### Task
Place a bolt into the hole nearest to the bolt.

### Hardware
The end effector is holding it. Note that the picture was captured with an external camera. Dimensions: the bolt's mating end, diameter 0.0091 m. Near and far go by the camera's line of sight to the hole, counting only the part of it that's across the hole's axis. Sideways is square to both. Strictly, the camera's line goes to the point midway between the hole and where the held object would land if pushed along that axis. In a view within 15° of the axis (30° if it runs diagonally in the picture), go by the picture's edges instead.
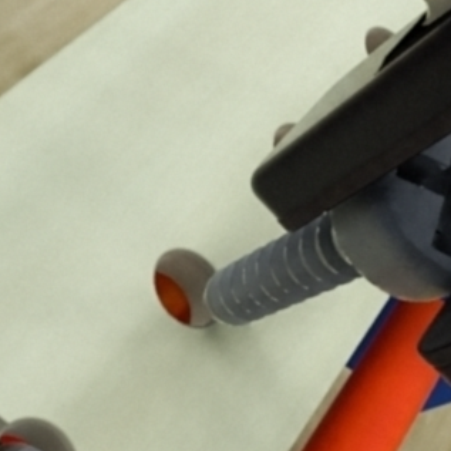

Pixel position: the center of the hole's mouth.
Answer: (189, 287)
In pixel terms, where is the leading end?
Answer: (219, 303)
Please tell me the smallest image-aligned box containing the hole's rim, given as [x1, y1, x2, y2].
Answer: [156, 251, 222, 324]
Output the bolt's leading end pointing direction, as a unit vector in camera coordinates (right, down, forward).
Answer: [-0.31, 0.21, 0.92]
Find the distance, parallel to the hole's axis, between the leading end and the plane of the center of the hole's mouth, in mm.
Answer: 2.7 mm
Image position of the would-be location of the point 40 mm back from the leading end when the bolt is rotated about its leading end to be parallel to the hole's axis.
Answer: (425, 183)
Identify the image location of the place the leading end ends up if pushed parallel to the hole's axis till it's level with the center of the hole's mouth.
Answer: (208, 309)
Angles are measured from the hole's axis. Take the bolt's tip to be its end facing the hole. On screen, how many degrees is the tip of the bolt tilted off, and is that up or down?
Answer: 2°, up
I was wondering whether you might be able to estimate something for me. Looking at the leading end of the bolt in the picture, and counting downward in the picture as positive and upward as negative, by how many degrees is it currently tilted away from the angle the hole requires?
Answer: -2°
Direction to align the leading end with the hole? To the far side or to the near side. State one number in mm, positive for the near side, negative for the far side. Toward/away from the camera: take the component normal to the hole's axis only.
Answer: 1.0
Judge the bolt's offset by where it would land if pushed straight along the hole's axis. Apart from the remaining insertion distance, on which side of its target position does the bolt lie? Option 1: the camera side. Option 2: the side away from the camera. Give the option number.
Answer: 2
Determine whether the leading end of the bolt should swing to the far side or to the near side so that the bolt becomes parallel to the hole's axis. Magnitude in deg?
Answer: near side, 11 degrees
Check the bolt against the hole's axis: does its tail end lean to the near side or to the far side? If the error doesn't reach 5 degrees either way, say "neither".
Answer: near side
